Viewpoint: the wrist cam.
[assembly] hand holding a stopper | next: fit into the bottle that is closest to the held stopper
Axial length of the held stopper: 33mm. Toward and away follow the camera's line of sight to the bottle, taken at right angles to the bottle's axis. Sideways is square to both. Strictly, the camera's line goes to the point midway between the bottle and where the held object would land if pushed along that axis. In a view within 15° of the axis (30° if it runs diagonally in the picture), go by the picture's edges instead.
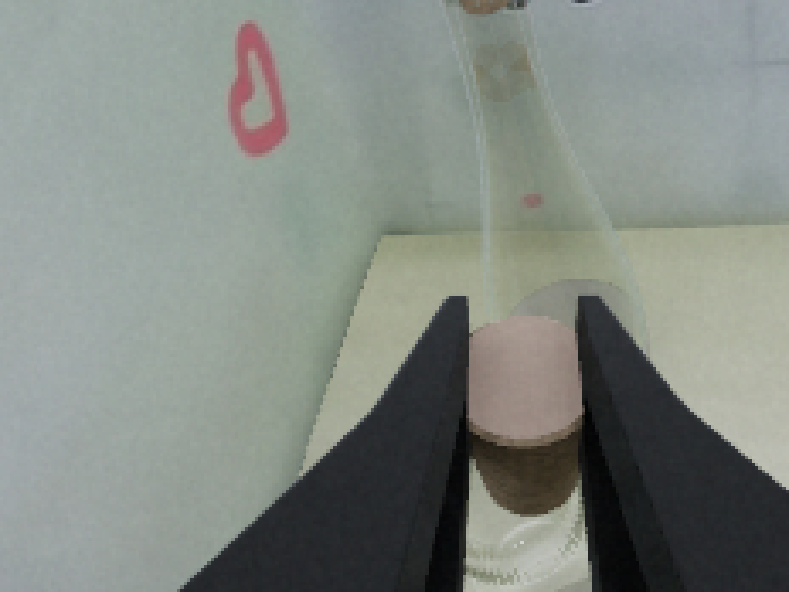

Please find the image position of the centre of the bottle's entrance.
[494, 485]

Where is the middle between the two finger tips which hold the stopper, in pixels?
[522, 326]

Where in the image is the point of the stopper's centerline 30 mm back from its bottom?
[524, 387]

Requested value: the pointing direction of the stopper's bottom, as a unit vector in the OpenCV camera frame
[0.02, 0.76, 0.65]

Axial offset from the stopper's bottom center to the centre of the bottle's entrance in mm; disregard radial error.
3 mm

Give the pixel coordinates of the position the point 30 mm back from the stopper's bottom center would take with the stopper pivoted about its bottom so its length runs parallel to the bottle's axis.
[492, 392]

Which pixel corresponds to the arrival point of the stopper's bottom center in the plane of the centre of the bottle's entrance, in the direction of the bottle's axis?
[533, 481]

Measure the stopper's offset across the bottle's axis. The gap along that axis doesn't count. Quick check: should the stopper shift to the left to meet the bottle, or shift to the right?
It should shift to the left.

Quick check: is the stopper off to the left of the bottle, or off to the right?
It's off to the right.

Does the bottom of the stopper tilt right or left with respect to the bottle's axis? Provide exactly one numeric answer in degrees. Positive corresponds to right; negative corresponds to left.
-9

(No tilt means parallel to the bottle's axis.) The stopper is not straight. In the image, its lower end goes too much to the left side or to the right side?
left
